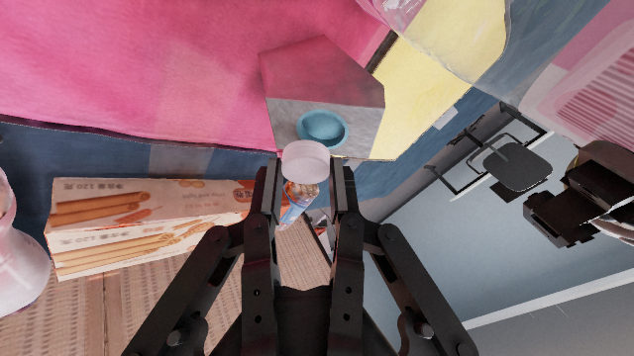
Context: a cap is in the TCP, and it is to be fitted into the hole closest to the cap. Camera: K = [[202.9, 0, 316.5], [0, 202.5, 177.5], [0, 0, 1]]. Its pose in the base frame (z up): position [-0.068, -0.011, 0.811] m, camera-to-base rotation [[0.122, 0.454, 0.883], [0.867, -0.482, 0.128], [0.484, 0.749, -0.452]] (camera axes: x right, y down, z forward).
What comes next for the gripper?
Swing the cap's tail end 8° left and 3° closer to the camera, pivoting on its leading end. Shift the cap 7.4 mm right and 2.7 mm closer to the camera. Then push it straight in.
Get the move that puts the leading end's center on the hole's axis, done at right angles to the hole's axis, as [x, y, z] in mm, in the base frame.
[-0.7, 6.4, 4.6]
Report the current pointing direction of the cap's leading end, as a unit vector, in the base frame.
[0.05, 0.49, -0.87]
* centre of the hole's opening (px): [322, 131]
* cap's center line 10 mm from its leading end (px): [306, 167]
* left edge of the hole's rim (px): [299, 126]
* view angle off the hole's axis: 43°
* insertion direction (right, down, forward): [0.14, -0.82, 0.56]
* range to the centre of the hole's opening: 15.6 cm
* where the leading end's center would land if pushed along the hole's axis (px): [311, 132]
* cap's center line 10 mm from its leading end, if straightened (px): [303, 166]
